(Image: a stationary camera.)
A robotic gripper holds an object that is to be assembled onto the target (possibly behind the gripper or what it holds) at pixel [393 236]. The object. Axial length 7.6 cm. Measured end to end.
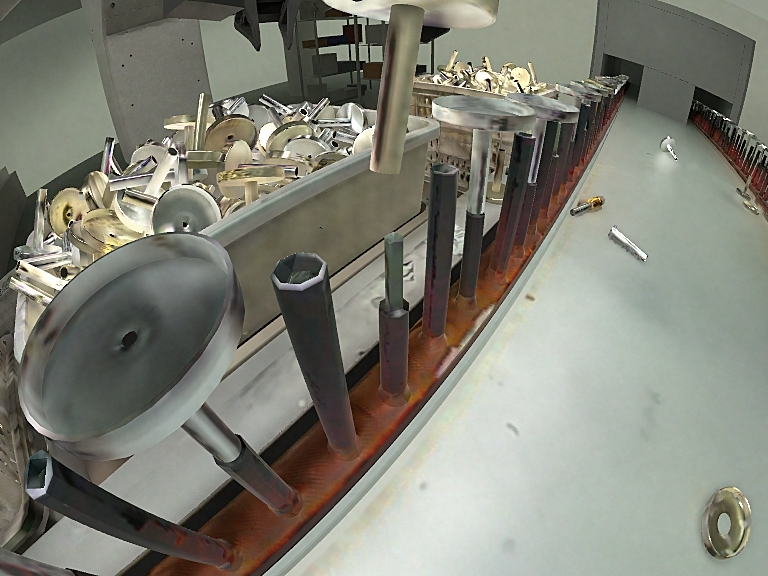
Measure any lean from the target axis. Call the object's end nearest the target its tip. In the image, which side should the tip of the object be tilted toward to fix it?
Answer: Right
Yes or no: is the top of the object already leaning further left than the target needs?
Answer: no
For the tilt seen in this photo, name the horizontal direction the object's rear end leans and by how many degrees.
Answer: Right, 9°
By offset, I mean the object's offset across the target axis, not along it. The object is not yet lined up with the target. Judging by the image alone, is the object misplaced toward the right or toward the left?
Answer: Toward the left
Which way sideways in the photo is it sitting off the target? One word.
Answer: left
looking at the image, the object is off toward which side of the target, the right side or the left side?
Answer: the left side
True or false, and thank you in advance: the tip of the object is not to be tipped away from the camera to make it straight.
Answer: False
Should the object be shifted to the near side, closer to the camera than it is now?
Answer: Yes
